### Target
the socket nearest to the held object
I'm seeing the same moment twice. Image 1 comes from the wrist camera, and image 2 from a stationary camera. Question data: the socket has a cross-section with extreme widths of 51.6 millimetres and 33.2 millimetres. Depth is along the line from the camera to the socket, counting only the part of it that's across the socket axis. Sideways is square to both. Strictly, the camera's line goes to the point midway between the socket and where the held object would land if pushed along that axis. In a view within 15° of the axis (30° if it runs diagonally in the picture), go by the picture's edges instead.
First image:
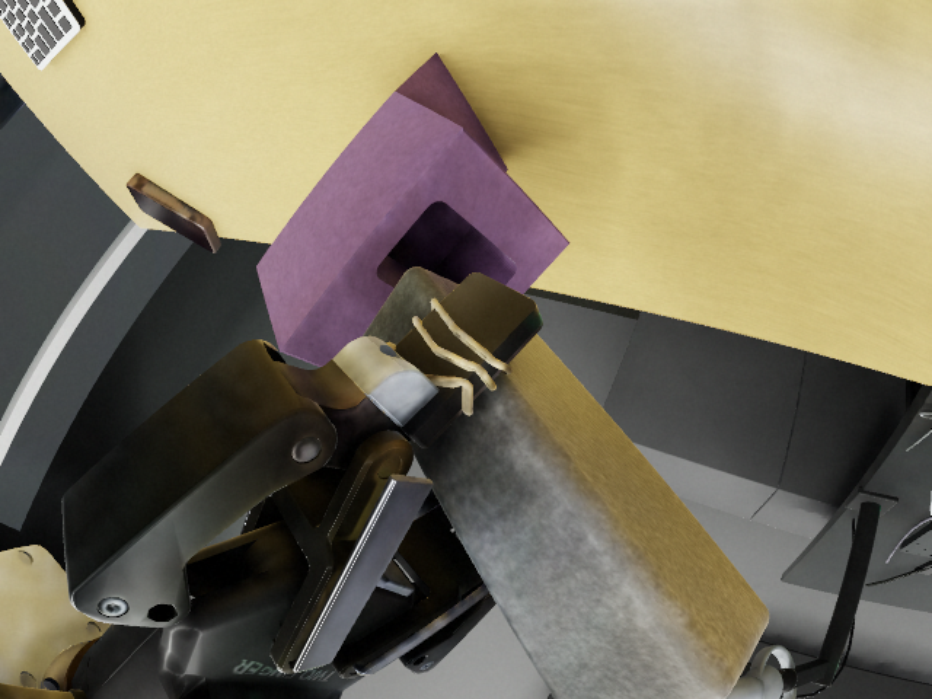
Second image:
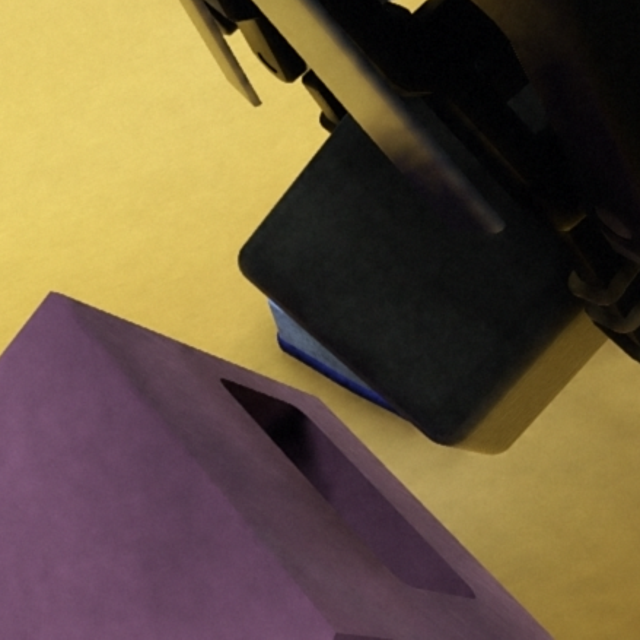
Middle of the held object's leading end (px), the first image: (440, 324)
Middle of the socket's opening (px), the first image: (452, 270)
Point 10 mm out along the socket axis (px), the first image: (465, 285)
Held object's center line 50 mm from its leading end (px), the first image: (521, 438)
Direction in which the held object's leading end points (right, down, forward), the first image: [-0.45, -0.62, 0.64]
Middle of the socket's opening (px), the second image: (343, 483)
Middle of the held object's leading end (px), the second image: (356, 362)
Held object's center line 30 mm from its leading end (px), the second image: (469, 227)
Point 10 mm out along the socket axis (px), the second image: (379, 443)
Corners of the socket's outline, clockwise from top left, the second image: (212, 373), (298, 406), (483, 601), (402, 585)
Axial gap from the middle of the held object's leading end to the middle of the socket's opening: 20 mm
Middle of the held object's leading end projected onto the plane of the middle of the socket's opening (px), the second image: (283, 445)
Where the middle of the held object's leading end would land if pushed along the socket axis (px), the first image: (415, 291)
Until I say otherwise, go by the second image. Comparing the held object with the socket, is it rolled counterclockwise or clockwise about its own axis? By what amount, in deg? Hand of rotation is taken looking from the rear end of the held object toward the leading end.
Counterclockwise, 8 degrees
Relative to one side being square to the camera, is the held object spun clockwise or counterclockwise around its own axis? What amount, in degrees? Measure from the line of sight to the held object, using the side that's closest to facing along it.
Clockwise, 20 degrees
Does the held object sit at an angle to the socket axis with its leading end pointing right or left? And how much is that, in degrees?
Right, 1 degree
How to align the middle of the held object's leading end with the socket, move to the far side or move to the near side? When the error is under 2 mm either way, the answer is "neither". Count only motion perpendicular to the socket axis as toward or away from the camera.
Far side
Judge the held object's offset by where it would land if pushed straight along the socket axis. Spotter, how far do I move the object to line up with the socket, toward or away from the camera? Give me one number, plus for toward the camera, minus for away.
-9 mm
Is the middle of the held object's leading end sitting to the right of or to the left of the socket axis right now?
Left
